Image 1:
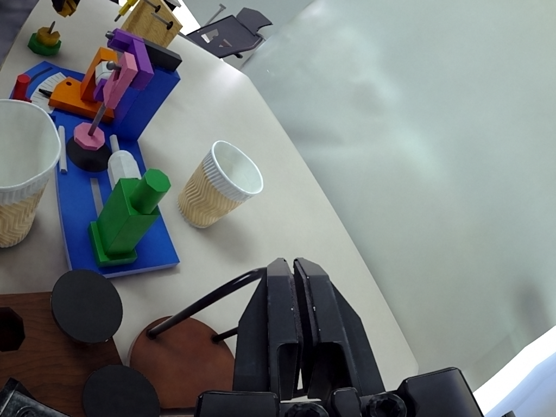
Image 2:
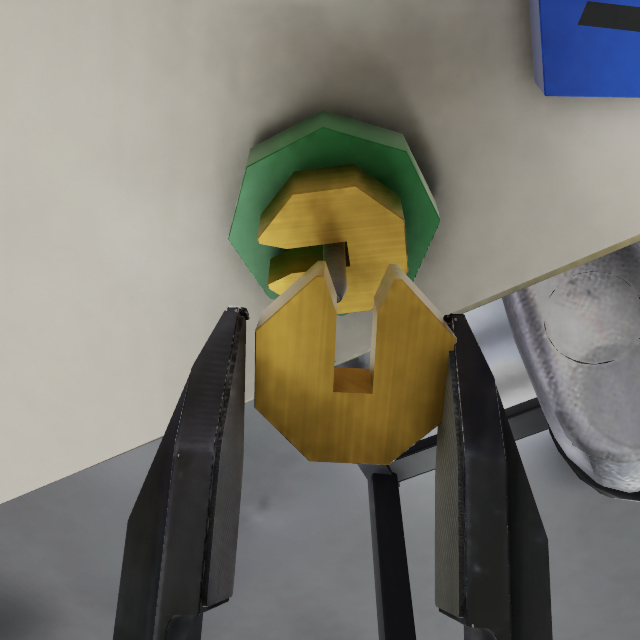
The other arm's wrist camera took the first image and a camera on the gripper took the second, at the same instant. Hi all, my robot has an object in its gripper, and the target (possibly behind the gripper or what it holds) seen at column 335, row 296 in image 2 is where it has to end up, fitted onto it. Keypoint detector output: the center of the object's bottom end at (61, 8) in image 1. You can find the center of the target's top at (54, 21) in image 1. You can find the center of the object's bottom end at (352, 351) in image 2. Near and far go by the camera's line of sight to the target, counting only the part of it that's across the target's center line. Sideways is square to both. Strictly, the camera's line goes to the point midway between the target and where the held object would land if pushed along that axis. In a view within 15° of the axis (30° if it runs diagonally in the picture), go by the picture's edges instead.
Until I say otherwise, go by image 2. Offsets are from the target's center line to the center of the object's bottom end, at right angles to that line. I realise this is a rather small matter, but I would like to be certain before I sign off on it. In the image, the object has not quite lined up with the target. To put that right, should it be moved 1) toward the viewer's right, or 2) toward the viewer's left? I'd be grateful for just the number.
2
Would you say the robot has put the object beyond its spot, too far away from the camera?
No
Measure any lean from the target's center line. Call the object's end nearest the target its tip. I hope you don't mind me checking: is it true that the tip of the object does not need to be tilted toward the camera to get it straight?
No
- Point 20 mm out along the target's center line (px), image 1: (60, 9)
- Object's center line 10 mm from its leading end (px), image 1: (66, 3)
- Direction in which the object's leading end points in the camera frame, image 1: [-0.90, 0.40, 0.19]
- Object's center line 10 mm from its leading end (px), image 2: (353, 368)
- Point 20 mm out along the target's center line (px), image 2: (337, 350)
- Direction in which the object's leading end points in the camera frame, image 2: [0.03, -0.28, 0.96]
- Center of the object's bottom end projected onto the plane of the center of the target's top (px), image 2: (348, 286)
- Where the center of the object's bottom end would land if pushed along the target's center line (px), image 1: (54, 22)
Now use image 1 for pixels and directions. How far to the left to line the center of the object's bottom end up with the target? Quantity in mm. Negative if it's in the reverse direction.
1.0
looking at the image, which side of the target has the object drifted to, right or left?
right
